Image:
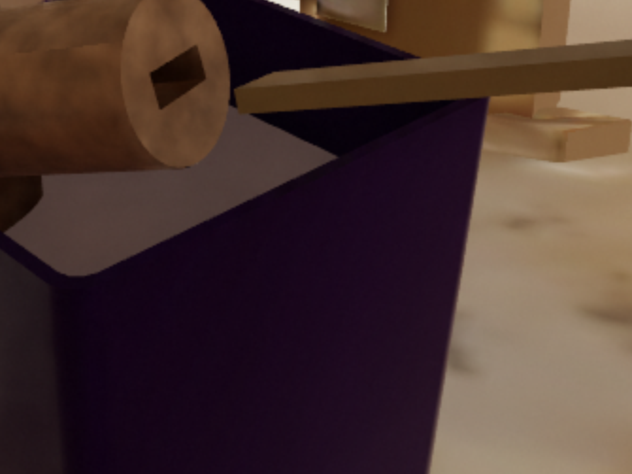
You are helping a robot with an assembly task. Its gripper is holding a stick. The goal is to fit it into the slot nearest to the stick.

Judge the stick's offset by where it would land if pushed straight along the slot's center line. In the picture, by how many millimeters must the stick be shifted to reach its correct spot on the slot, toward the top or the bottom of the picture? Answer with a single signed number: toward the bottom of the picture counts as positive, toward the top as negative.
-2.8 mm
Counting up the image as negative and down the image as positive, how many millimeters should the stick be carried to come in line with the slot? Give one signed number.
-2.8 mm
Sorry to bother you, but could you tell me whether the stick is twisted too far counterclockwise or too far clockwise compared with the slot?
Clockwise
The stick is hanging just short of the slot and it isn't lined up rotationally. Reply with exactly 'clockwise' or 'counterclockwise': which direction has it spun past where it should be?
clockwise
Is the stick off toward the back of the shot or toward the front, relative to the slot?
Toward the front
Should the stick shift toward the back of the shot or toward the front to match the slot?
Toward the back
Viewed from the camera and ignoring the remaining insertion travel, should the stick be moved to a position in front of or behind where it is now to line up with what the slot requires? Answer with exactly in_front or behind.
behind
